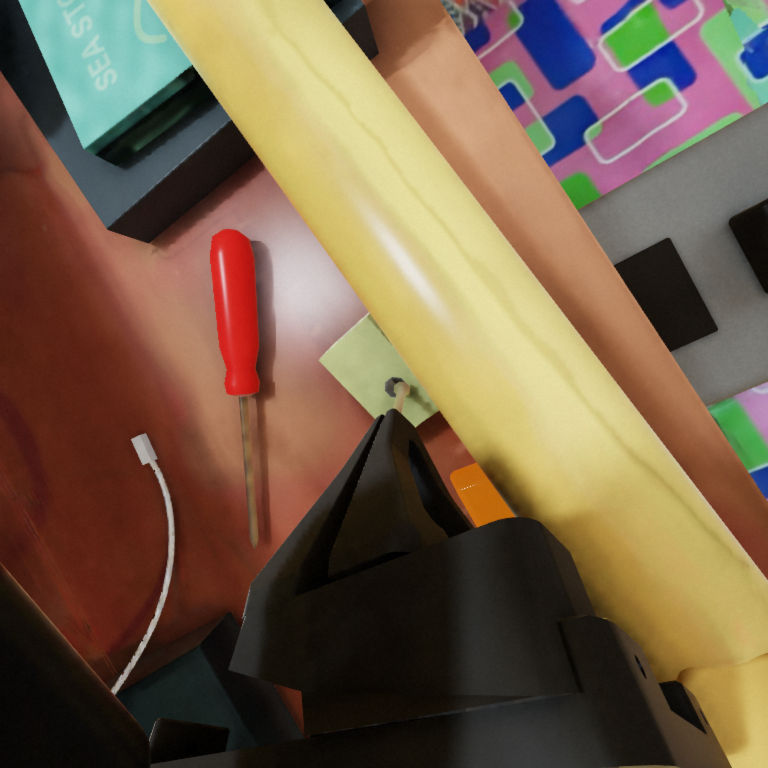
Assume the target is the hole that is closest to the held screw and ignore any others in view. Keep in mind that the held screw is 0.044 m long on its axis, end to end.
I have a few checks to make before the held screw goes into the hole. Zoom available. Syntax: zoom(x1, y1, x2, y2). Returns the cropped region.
zoom(350, 330, 450, 430)
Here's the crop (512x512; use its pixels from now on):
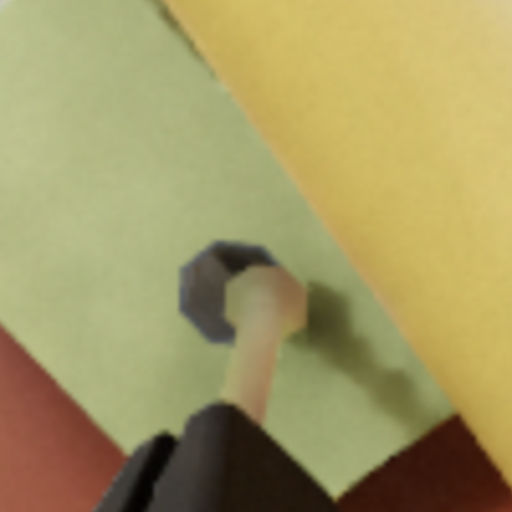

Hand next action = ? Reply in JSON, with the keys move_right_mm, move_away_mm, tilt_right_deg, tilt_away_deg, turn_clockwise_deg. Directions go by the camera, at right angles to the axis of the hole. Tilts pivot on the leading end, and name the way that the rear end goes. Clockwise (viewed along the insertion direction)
{"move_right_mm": -2.9, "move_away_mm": 2.0, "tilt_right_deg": -1, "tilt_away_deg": -5, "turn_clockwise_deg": 0}

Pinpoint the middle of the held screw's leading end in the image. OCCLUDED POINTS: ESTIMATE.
(267, 297)

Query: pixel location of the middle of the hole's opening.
(235, 294)

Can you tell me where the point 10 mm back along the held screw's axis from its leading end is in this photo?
(255, 351)

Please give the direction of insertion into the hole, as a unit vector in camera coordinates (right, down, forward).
[0.14, -0.39, 0.91]

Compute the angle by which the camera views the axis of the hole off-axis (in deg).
24.3

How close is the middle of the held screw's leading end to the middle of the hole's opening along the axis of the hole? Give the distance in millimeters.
3.4 mm

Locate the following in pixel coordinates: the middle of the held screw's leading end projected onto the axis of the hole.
(231, 309)

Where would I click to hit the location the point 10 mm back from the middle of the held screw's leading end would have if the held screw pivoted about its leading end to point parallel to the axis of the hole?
(256, 343)

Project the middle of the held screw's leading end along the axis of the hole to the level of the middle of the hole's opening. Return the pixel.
(270, 283)
